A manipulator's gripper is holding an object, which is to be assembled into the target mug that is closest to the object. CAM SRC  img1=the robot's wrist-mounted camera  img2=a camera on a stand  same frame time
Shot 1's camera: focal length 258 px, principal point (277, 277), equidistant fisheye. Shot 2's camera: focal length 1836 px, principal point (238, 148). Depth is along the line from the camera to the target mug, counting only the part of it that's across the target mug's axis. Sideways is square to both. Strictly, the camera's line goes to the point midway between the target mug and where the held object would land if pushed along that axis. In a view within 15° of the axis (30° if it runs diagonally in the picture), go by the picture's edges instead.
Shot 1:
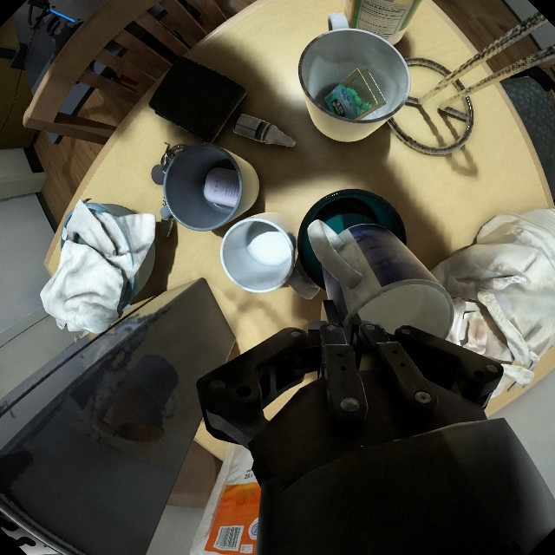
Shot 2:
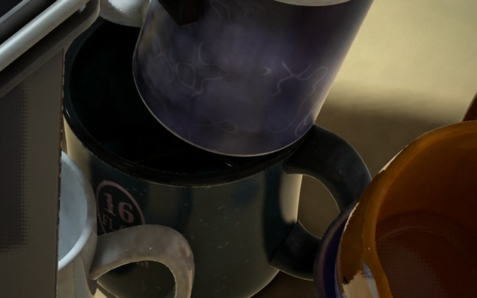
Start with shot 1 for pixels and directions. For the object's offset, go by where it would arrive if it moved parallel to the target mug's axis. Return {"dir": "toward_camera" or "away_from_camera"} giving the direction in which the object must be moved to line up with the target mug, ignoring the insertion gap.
{"dir": "toward_camera"}
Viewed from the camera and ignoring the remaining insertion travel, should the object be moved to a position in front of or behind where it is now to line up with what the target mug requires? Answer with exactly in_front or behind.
in_front
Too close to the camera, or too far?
Too far.
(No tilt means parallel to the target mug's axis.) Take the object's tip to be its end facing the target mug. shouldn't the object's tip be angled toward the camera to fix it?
no
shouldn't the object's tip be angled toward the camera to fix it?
no
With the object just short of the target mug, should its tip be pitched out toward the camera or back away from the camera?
Back away from the camera
